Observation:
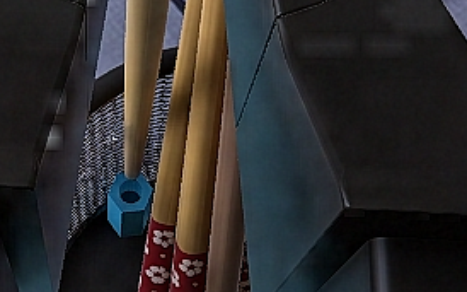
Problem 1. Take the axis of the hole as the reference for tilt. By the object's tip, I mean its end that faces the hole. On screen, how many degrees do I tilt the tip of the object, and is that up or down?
4°, up
